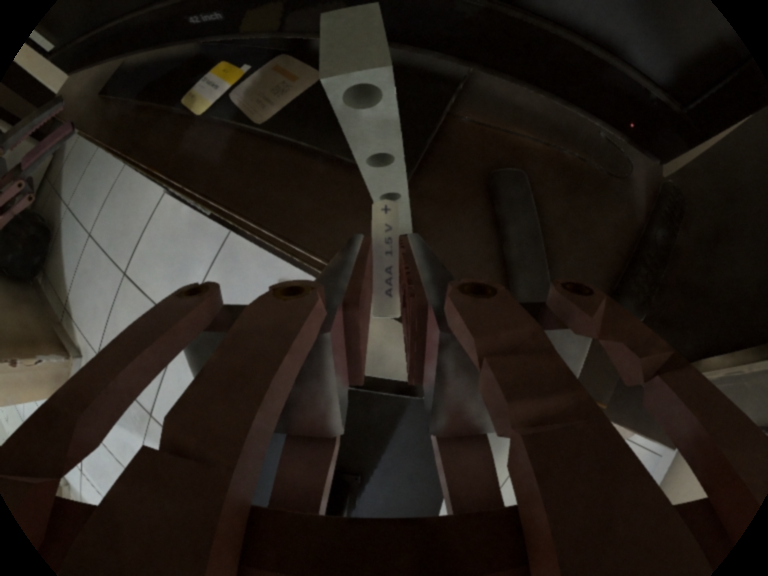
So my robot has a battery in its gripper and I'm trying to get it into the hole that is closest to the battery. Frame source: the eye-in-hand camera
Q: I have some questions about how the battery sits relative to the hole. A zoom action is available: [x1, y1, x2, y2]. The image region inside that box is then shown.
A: [300, 120, 510, 330]
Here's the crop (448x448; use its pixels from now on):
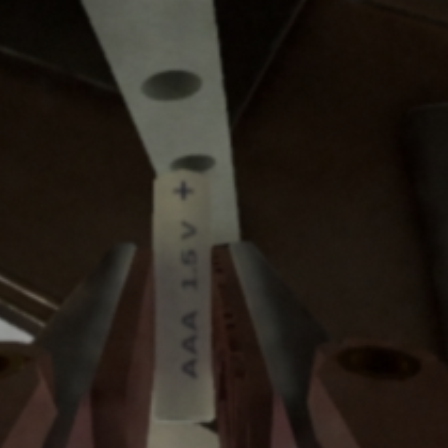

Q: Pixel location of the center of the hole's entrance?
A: (171, 86)

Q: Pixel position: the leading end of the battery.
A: (182, 174)

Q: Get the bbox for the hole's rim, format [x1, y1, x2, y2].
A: [140, 70, 202, 101]

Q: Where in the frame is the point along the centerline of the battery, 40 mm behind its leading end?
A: (183, 396)

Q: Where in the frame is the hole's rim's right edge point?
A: (202, 82)

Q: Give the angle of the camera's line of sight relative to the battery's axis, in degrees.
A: 66°

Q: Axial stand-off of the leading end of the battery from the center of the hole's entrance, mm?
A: 20.5 mm

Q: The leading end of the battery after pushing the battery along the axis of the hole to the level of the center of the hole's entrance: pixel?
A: (170, 79)

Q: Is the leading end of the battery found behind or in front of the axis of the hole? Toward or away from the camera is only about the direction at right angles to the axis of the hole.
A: In front

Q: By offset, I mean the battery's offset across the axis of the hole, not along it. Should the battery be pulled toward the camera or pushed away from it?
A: pushed

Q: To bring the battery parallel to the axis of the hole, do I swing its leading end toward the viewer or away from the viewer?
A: Toward

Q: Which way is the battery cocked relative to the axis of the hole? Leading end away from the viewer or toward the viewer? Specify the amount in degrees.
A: Away, 2°

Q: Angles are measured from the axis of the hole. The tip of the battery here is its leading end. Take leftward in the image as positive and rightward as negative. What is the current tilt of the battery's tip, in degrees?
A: -6°

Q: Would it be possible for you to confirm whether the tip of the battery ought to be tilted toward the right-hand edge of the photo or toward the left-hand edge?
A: It ought to be tilted toward the left-hand edge.
